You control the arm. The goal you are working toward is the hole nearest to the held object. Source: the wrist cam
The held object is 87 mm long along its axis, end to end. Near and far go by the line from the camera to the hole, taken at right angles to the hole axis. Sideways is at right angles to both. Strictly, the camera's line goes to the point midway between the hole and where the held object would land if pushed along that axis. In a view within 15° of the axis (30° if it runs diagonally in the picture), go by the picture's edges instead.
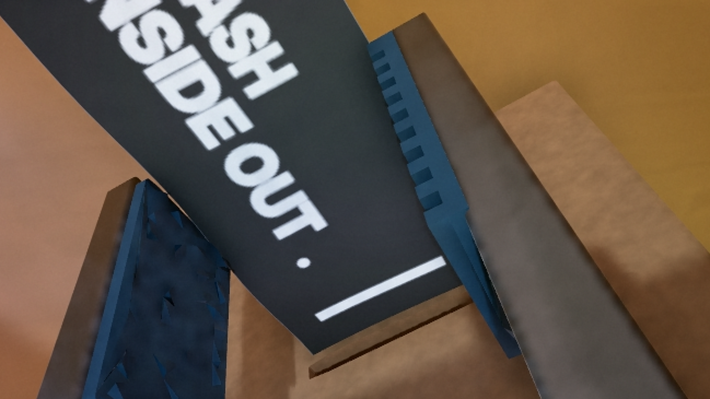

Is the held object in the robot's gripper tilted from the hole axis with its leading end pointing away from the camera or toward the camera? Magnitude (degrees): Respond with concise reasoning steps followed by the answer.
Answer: Leading end at (399, 314)
50 mm back along its center line: (257, 119)
If it were straight, that would be at (252, 129)
The difference has a component of 4.9 px away from the camera
At about 2.88 px/mm, that's 4.9 / 2.88 = 1.7 mm
Its back end leans asin(1.7 / 50) = 2° that way, so its leading end points toward the camera
Final answer: Toward, 2 degrees
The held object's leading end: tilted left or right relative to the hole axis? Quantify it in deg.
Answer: Left, 2 degrees
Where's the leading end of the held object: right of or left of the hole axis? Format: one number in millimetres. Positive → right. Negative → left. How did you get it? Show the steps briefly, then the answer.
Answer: Leading end at (399, 314), hole at (400, 327)
Gap along the axis ≈ 3.8 mm
Pushed straight in, it lands at (408, 324)
Its miss has a component of 8.1 px right
Scale that way ≈ 4.95 px/mm
Offset = 8.1 / 4.95 = 1.6 mm
Final answer: 1.6
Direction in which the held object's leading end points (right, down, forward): [0.47, 0.66, 0.59]
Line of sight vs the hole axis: 42 degrees
